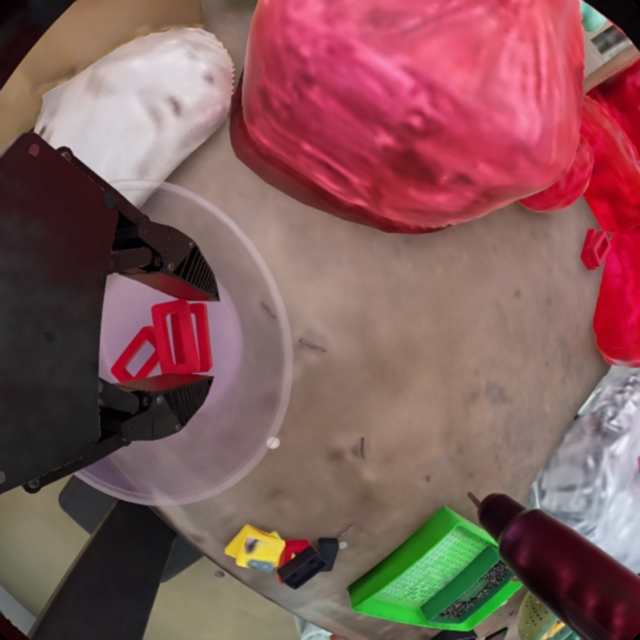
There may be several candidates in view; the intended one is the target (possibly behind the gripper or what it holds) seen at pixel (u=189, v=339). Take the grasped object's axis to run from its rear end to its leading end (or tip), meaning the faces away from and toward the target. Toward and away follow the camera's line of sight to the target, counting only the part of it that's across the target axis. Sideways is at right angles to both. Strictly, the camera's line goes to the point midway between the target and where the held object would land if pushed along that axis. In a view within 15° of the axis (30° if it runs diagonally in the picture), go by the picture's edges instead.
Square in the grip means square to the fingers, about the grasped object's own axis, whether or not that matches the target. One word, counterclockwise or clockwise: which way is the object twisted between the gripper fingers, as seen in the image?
counterclockwise
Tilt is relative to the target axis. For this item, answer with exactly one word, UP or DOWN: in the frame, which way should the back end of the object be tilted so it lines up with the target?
DOWN
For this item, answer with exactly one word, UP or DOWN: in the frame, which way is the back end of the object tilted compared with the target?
UP
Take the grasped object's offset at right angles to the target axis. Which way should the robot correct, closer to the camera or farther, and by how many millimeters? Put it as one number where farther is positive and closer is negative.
-6.1 mm
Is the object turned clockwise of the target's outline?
No.
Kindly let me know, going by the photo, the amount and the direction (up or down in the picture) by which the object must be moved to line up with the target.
Down, 3.2 mm
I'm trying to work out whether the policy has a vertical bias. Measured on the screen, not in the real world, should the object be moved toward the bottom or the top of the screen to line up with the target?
Bottom
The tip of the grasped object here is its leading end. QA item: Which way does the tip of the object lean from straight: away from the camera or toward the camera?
The tip leans 4° away from the camera.
